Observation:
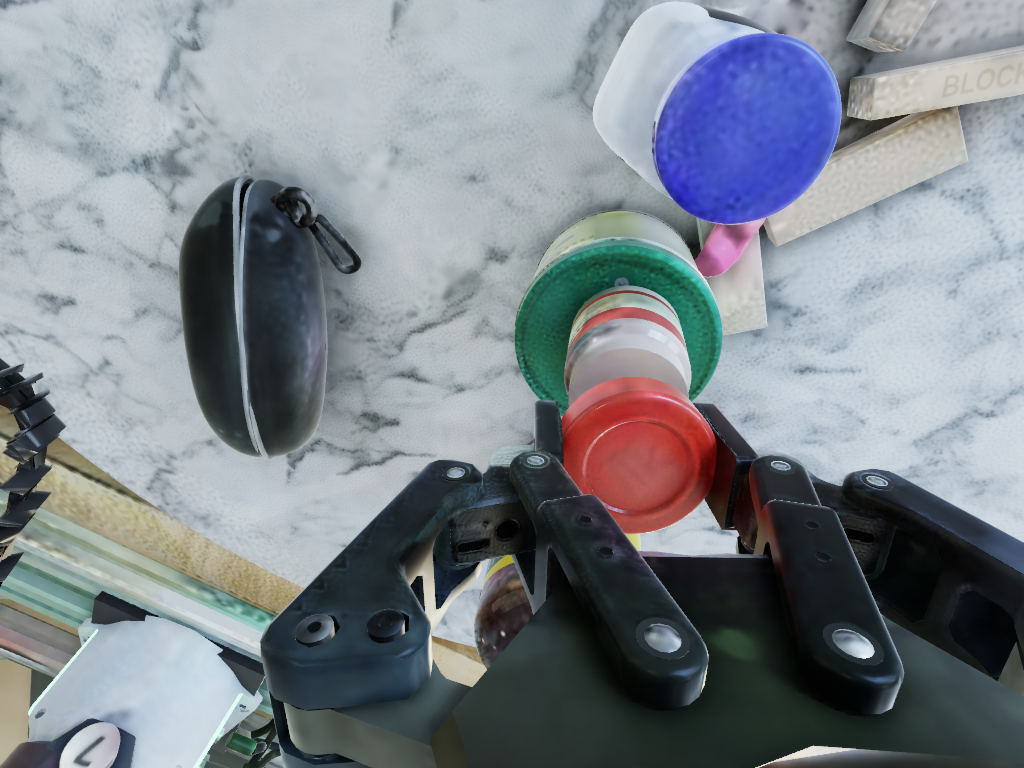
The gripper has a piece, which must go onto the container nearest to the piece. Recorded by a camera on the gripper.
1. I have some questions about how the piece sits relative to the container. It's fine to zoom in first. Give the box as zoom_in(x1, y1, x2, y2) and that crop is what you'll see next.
zoom_in(510, 250, 790, 530)
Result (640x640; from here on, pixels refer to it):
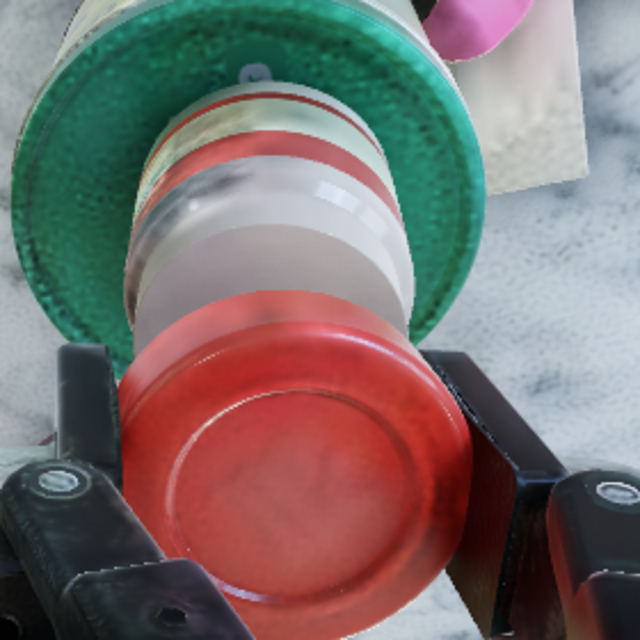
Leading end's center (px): (271, 447)
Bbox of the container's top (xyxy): [132, 223, 407, 452]
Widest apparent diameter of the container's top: 276 px
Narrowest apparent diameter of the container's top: 227 px
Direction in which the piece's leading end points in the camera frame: [0.03, -0.35, 0.93]
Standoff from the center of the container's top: 25.8 mm
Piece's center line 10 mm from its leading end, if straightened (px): (273, 496)
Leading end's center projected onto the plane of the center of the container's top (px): (267, 342)
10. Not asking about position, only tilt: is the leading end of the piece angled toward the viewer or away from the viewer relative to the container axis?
Away
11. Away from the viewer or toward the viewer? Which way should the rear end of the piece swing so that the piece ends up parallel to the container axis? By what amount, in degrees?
9° away
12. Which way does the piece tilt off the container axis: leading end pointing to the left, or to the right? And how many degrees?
9° left
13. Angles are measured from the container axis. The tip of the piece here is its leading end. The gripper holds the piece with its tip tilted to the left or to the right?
The tip is tilted to the left.
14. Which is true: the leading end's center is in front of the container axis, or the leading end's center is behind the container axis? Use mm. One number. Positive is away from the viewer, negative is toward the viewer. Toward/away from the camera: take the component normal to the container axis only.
-0.3
